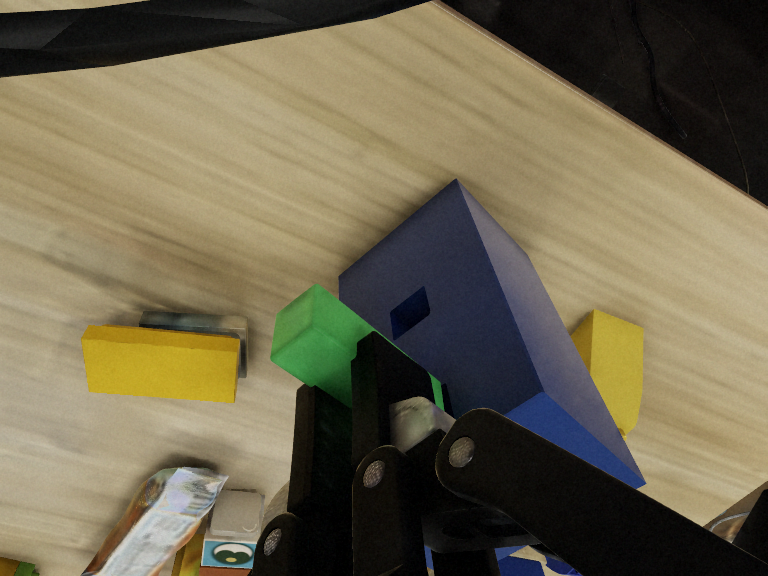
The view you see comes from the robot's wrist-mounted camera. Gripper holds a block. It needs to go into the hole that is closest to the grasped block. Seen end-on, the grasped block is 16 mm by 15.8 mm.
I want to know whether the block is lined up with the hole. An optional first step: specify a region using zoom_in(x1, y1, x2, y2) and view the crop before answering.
zoom_in(260, 290, 510, 540)
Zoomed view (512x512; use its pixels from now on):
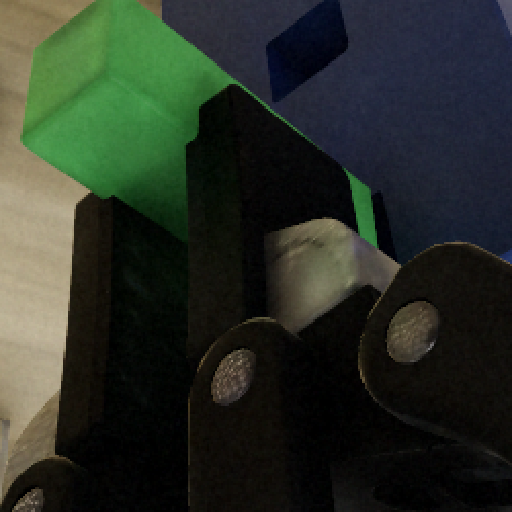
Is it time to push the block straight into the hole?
No. Roll the block 5 degrees counterclockwise, as seen from its back end. Then push it straight in.
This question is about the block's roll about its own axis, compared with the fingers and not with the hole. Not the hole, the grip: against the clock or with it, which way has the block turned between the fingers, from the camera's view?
with
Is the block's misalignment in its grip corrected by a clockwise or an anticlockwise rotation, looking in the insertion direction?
Anticlockwise
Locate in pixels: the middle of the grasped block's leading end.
[334, 258]
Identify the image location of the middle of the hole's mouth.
[343, 264]
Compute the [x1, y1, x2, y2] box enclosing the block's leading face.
[289, 188, 386, 331]
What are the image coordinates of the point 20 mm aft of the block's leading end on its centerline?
[234, 185]
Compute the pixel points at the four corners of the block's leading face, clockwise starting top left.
[289, 238], [374, 188], [386, 280], [293, 331]
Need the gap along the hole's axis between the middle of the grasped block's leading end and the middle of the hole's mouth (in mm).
2.2
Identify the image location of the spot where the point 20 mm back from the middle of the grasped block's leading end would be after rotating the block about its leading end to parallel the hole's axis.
[234, 185]
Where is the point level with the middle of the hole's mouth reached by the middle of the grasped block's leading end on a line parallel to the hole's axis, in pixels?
[345, 265]
